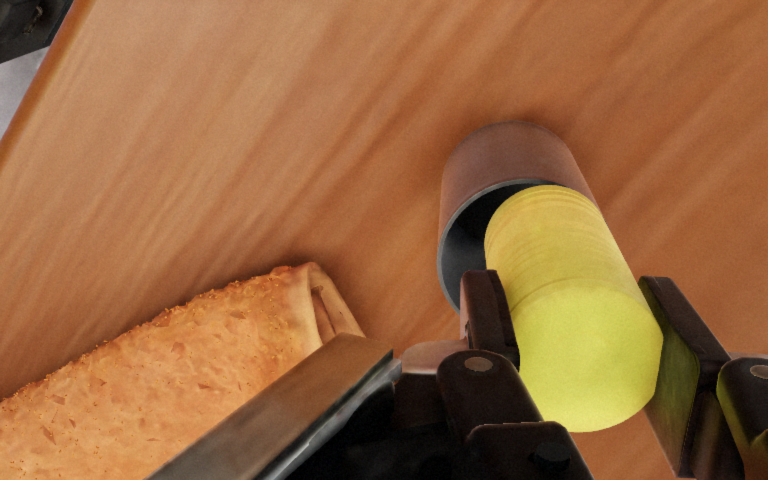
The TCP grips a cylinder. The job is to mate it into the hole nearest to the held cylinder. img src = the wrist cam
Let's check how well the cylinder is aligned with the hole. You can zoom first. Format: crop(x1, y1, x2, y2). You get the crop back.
crop(400, 20, 760, 380)
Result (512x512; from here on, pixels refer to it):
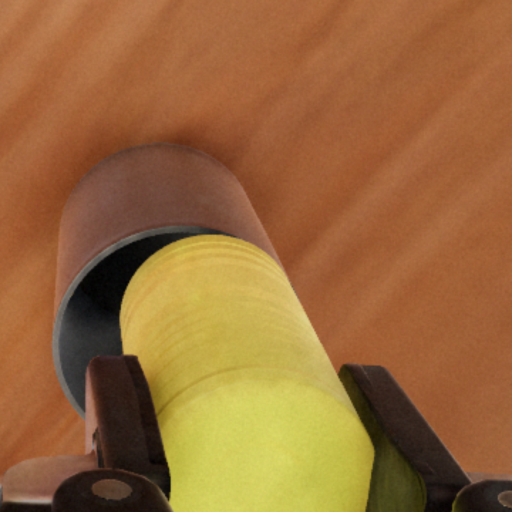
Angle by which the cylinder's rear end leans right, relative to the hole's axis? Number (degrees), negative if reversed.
+1
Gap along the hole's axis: 1.6 mm
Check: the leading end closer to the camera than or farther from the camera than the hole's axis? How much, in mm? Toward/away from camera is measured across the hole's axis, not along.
Closer, 4.8 mm
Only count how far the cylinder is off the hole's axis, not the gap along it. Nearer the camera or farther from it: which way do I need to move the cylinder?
Farther from it.
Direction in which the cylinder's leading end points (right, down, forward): [0.07, -0.36, 0.93]
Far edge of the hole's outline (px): (202, 449)
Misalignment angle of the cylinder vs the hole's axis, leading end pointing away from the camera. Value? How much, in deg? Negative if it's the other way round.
+1
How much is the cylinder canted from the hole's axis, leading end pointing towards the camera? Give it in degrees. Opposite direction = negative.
-1
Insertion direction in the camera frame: [0.08, -0.37, 0.93]
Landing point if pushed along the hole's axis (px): (206, 313)
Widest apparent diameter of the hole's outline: 241 px
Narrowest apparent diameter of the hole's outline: 218 px
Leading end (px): (206, 316)
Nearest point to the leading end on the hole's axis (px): (178, 349)
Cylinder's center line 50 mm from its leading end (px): (248, 452)
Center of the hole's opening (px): (177, 345)
